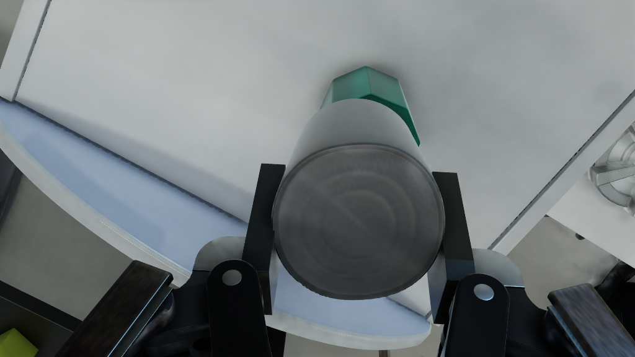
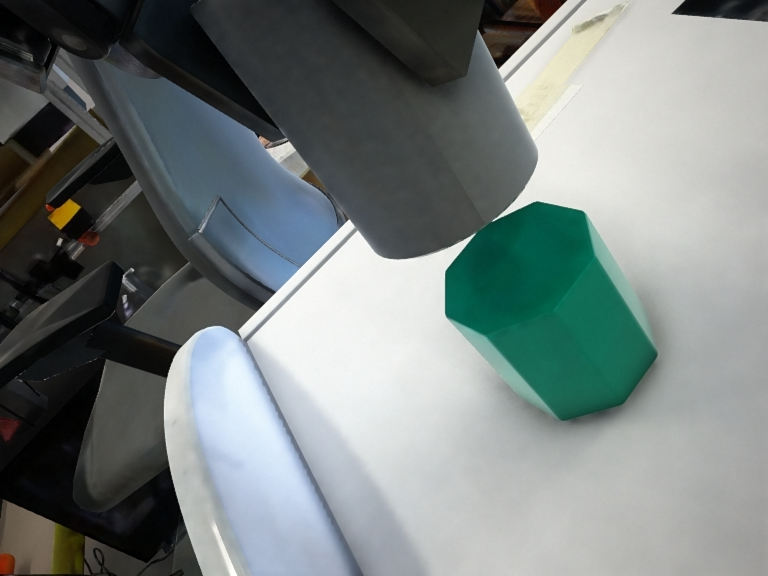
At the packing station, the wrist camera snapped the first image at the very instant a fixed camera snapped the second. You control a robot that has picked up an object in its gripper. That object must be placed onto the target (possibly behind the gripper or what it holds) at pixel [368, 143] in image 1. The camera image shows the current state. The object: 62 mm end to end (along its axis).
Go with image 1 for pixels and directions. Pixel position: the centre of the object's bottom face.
[355, 157]
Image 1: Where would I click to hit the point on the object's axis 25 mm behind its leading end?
[356, 179]
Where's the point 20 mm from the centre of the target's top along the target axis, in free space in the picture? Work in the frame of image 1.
[371, 165]
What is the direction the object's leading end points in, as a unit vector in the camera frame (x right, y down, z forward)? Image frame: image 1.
[0.06, -0.32, 0.95]
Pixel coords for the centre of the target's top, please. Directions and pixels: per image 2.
[512, 263]
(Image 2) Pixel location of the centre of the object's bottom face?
[451, 197]
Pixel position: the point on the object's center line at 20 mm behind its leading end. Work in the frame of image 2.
[405, 124]
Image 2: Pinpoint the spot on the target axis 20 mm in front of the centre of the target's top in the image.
[468, 206]
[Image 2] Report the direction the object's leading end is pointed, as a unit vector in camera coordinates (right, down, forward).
[0.54, 0.70, 0.47]
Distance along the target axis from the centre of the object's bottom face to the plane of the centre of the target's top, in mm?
20.6 mm
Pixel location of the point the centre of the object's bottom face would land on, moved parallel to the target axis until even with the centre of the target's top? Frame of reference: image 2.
[495, 254]
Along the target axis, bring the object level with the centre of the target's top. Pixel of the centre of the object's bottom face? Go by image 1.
[353, 135]
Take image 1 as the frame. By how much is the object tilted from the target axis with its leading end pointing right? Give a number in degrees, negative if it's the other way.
0
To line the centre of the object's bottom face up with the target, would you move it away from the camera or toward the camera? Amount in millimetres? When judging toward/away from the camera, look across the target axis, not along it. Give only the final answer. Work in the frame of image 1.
Away, 4.0 mm
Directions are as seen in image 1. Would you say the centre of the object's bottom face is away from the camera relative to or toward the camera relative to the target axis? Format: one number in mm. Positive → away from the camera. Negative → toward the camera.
-4.0
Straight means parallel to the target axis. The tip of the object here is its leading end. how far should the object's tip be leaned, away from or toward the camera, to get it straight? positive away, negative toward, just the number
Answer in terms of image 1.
-9°
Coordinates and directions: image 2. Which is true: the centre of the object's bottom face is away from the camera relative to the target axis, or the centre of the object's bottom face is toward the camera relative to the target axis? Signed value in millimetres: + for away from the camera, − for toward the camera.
6.5
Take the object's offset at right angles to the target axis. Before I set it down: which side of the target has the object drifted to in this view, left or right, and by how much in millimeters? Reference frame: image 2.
Left, 1.7 millimeters
